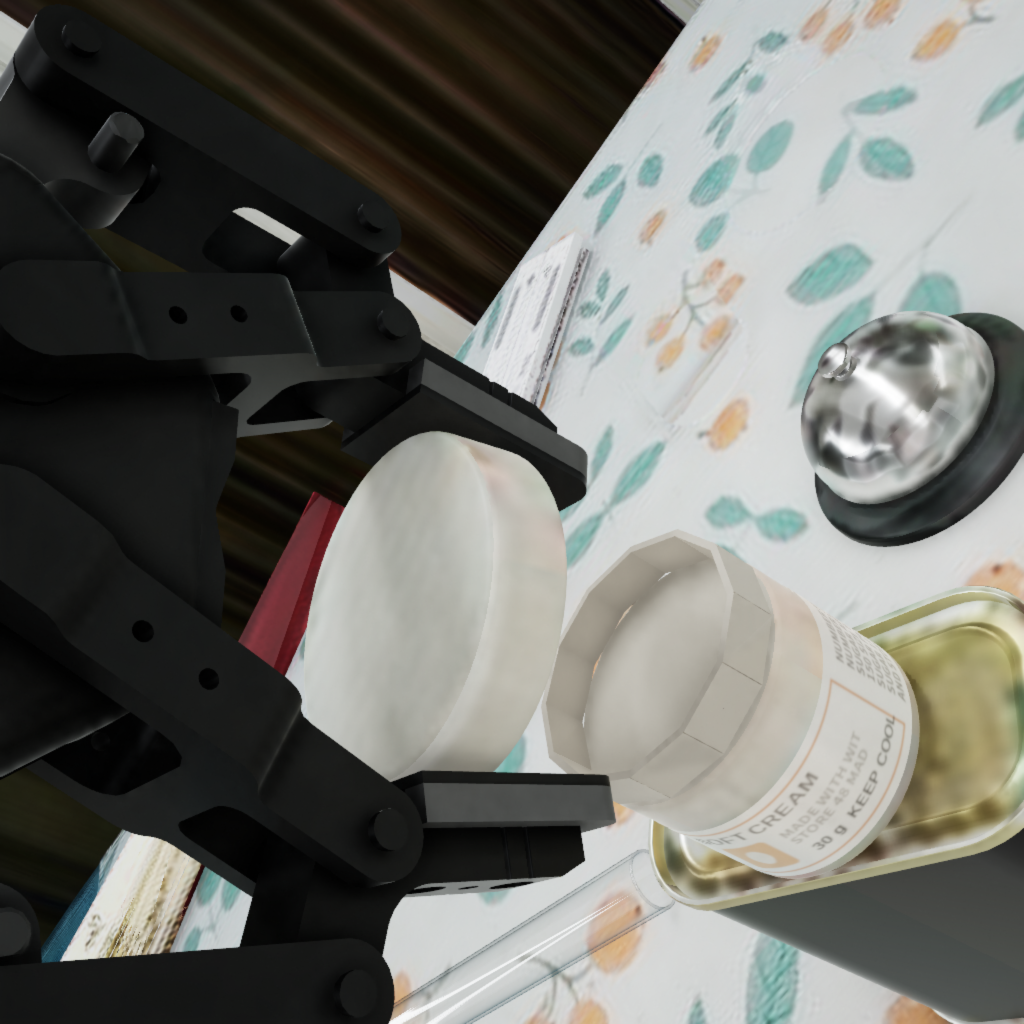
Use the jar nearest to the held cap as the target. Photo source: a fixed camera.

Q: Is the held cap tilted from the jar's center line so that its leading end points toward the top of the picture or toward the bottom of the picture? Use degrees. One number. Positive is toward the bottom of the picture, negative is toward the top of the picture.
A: -12
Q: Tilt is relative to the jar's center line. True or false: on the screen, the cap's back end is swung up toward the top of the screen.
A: False
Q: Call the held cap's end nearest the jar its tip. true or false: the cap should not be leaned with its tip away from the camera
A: true
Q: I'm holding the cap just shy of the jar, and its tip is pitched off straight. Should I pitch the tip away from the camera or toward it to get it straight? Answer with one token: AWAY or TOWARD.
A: TOWARD
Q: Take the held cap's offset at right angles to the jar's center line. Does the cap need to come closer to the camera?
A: No.
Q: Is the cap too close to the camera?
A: Yes.
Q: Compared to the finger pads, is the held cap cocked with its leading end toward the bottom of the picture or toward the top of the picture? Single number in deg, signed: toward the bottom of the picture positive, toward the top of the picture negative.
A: 0
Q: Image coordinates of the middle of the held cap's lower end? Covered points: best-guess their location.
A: [457, 620]
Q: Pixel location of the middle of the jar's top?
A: [630, 652]
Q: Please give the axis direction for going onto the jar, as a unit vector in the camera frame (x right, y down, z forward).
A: [0.78, 0.46, 0.43]
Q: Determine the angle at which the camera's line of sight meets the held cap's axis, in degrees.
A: 58°
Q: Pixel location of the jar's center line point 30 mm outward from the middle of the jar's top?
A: [496, 579]
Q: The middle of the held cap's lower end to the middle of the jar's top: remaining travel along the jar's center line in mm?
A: 36.8 mm
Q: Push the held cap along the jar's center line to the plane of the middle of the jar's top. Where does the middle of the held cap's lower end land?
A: [630, 711]
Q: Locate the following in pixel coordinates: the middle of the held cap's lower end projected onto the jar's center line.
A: [464, 561]
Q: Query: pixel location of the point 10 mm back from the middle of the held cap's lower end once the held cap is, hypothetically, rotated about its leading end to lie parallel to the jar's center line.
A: [405, 593]
